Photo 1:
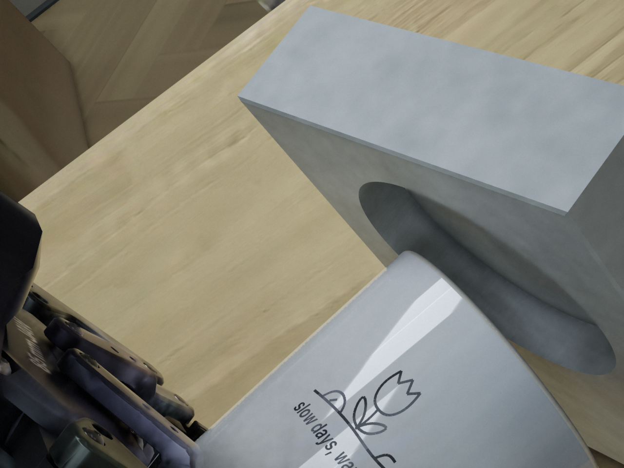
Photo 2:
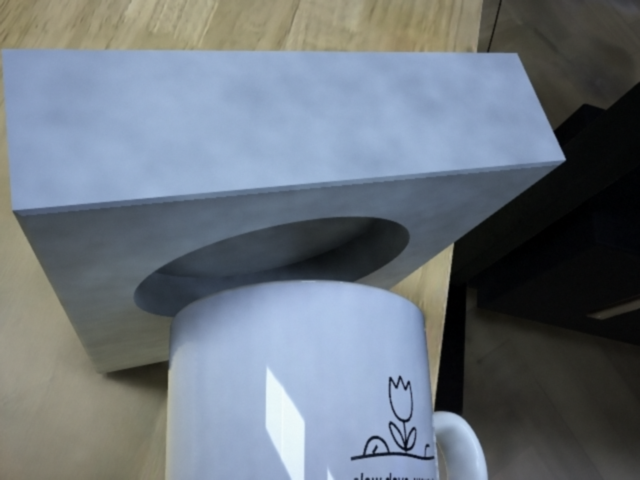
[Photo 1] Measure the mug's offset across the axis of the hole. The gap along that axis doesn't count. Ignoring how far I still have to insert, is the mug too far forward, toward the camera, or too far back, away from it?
It's too far back.

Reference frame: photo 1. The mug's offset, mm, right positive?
18.0 mm

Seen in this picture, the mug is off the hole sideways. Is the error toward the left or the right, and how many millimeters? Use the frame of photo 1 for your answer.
Toward the right, 18.0 mm

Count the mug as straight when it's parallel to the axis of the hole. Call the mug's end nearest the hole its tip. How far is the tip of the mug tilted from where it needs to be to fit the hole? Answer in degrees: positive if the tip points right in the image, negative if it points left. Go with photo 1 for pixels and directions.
+14°

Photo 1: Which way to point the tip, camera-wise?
Away from the camera.

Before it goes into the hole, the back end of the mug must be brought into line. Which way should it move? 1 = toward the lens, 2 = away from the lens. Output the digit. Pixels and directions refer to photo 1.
1

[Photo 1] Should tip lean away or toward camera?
away
